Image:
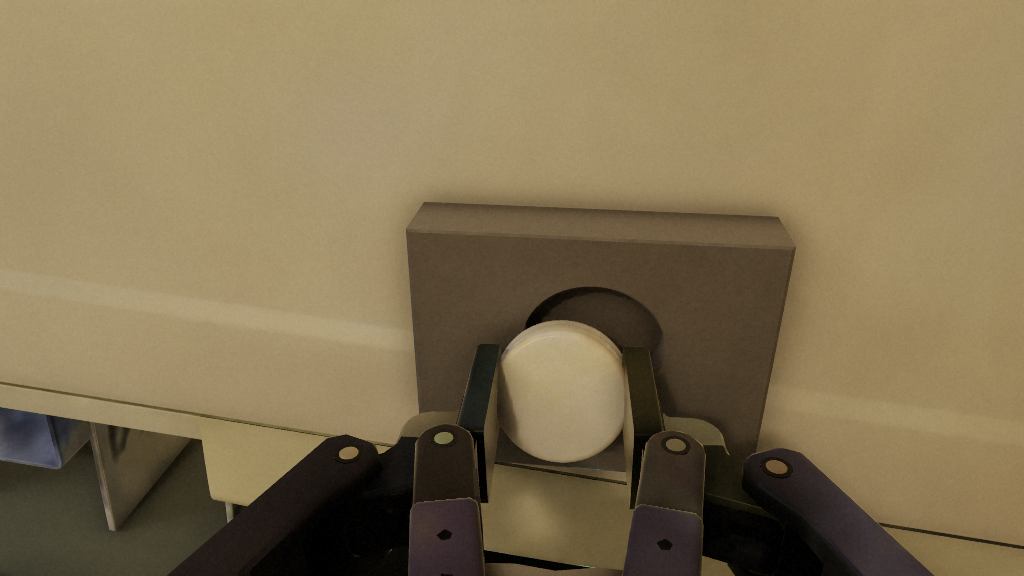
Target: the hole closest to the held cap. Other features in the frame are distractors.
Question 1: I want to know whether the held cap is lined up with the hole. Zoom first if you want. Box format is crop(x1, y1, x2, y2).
crop(360, 266, 670, 576)
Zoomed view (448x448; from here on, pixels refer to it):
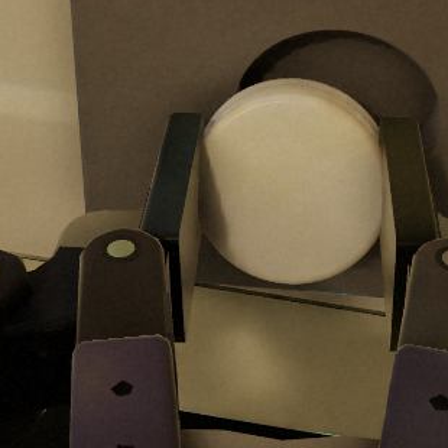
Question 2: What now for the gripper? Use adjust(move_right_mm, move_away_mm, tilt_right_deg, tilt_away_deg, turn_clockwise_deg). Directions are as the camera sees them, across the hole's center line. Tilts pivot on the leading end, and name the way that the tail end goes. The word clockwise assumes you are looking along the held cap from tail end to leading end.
adjust(7.5, -7.6, -1, 26, 0)
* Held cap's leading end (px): [293, 171]
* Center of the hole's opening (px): [335, 118]
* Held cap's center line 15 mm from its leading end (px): [291, 184]
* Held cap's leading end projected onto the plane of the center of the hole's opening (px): [295, 147]
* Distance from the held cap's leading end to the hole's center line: 11 mm
